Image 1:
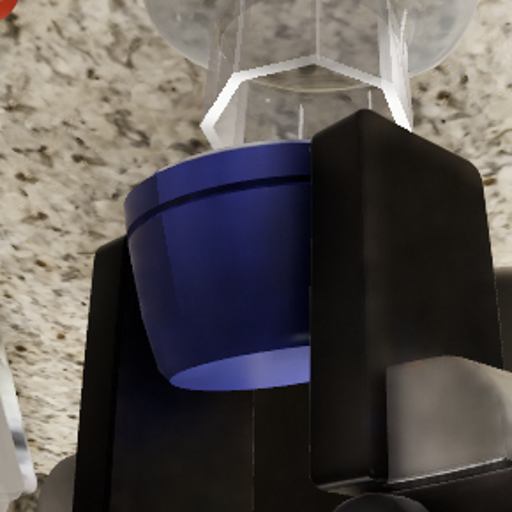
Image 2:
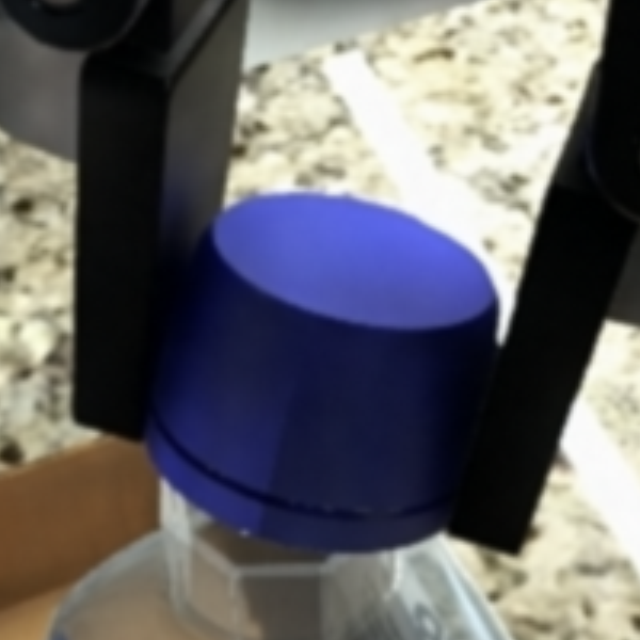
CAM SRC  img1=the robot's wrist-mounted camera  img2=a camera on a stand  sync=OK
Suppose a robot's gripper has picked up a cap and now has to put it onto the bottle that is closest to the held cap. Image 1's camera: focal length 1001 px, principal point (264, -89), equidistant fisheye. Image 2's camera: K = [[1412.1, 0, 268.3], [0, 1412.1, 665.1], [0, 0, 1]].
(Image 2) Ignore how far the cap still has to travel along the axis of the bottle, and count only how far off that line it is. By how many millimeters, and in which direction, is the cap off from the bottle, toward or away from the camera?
4.9 mm toward the camera

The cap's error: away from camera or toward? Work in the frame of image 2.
Toward the camera.

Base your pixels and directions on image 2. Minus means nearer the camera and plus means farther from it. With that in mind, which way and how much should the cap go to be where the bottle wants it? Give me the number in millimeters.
+4.9 mm

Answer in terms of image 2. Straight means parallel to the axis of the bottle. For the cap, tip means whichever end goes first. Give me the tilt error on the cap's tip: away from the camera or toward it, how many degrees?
Toward the camera, 18°

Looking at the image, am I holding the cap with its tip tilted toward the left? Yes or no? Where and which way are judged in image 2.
Yes

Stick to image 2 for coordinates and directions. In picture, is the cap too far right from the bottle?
Yes
